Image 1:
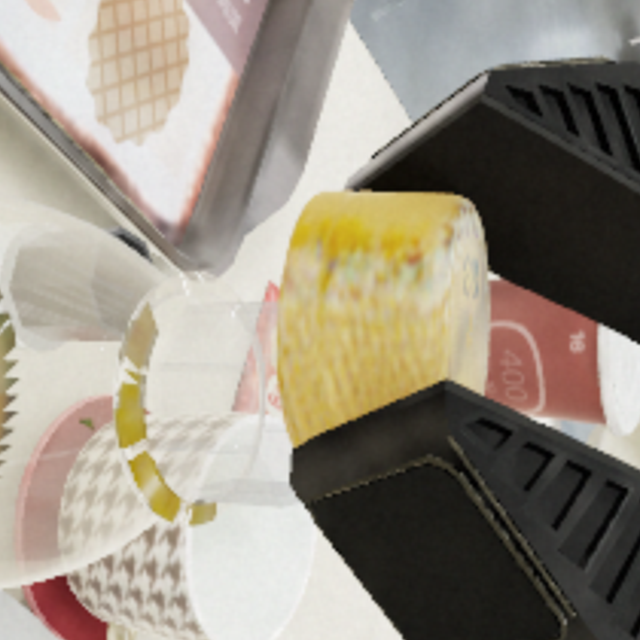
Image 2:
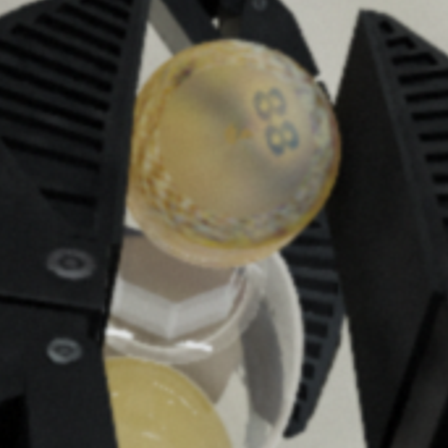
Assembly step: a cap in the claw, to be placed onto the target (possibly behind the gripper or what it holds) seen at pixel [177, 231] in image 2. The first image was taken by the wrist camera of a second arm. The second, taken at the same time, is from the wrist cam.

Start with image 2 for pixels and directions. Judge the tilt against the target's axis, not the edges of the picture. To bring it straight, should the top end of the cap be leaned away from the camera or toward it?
Lean it 11 degrees away from the camera.
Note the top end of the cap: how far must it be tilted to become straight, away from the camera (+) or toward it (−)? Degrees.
11°
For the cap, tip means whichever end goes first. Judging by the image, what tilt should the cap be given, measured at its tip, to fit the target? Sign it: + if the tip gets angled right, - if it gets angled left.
5°
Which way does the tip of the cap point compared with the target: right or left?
Left
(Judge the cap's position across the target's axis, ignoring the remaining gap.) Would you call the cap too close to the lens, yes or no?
No
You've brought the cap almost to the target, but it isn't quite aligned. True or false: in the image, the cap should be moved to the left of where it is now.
True
